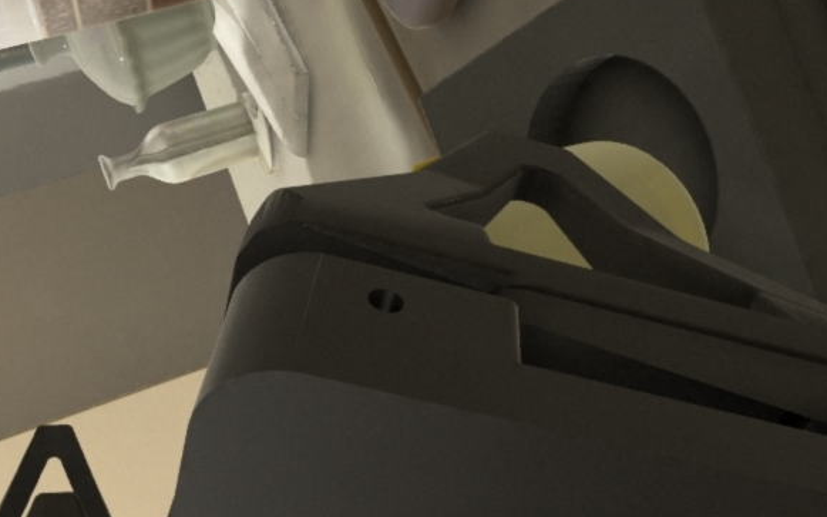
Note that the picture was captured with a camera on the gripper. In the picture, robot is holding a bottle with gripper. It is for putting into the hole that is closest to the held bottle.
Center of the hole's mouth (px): (614, 177)
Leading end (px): (616, 250)
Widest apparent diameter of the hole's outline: 243 px
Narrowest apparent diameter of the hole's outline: 187 px
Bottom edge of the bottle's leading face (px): (650, 354)
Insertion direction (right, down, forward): [0.72, -0.25, 0.65]
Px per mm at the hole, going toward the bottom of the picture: 5.5
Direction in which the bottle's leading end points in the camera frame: [0.67, -0.23, 0.70]
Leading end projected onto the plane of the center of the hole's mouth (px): (637, 242)
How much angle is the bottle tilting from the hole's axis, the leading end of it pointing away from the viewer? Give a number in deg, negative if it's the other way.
4
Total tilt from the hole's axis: 4°
